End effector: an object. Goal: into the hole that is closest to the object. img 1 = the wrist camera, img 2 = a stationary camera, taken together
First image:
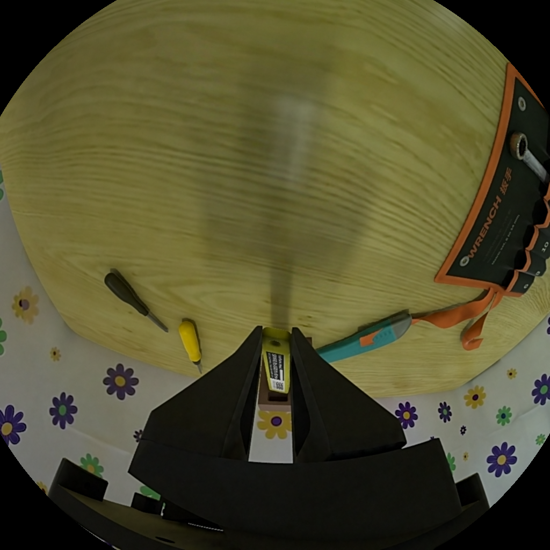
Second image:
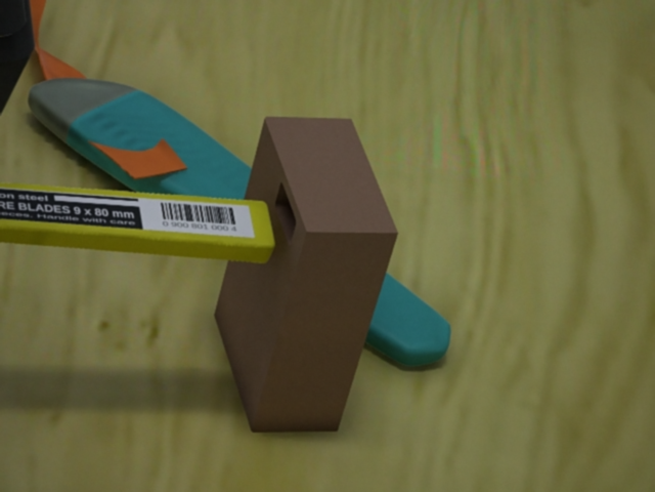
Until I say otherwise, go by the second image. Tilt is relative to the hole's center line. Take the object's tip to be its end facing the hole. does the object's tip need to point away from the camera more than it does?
no
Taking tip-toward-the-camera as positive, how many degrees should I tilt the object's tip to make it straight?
2 degrees
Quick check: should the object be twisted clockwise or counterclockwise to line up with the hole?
counterclockwise
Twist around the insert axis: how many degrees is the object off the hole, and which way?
11°, clockwise
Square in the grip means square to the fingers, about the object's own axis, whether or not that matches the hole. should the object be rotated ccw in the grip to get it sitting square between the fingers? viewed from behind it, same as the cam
yes
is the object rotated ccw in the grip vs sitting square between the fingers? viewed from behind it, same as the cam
no
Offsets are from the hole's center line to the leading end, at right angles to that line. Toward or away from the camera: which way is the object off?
Away from the camera
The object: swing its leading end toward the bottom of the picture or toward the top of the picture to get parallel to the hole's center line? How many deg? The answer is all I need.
3° up
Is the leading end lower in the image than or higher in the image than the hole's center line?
lower
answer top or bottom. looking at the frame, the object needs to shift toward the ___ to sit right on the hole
top
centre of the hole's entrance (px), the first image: (277, 396)
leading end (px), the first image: (279, 387)
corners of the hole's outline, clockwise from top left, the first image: (268, 391), (287, 392), (287, 401), (267, 401)
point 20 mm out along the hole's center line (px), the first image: (276, 389)
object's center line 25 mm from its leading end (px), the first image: (278, 379)
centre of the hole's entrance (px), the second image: (285, 213)
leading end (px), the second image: (267, 232)
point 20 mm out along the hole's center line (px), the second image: (215, 212)
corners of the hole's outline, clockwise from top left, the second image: (281, 180), (296, 221), (289, 247), (274, 205)
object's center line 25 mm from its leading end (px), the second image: (182, 225)
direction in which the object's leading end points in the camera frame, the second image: [0.93, 0.07, 0.36]
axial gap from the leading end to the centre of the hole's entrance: 3 mm
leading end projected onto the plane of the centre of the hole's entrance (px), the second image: (278, 232)
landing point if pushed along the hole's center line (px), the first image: (279, 389)
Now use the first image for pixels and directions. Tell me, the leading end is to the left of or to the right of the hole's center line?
right
